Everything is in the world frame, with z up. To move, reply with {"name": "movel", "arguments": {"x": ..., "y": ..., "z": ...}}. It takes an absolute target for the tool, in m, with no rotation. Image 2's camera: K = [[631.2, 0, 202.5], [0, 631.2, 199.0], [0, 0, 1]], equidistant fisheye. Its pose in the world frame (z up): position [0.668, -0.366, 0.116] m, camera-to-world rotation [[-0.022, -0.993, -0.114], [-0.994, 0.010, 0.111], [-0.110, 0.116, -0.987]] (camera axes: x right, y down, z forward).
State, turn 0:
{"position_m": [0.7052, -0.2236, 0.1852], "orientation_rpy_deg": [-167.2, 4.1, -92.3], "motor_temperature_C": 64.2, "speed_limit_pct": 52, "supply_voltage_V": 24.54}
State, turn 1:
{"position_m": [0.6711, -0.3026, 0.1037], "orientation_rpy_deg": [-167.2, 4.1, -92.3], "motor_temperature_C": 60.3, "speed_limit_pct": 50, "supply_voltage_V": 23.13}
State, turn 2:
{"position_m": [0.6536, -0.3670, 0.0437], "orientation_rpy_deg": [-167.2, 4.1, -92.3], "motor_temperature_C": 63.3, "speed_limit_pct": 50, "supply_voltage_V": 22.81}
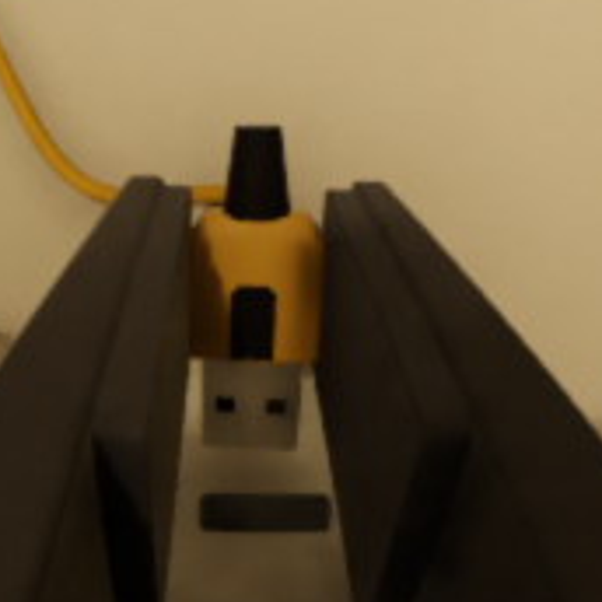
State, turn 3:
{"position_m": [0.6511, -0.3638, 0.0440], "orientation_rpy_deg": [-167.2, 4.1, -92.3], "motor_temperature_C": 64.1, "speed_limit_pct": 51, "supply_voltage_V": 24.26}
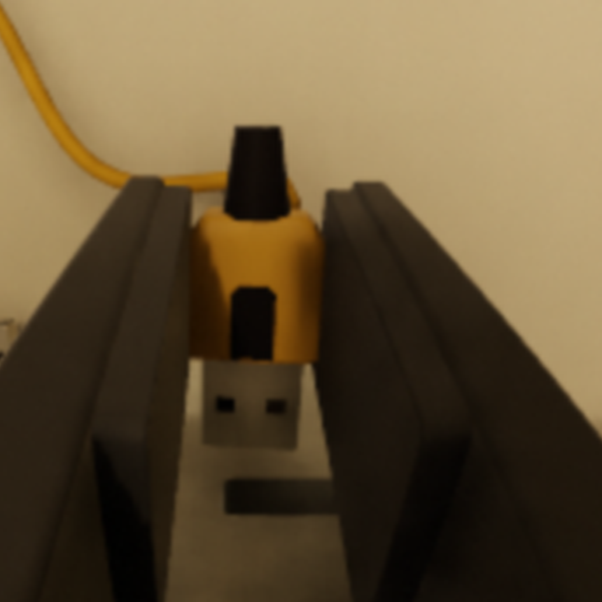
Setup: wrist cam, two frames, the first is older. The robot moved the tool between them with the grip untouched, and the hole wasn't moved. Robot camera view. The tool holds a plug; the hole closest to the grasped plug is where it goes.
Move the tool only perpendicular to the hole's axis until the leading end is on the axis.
{"name": "movel", "arguments": {"x": 0.6511, "y": -0.3691, "z": 0.0466}}
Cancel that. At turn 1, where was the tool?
[0.6711, -0.3026, 0.1037]
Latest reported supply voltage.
24.26 V
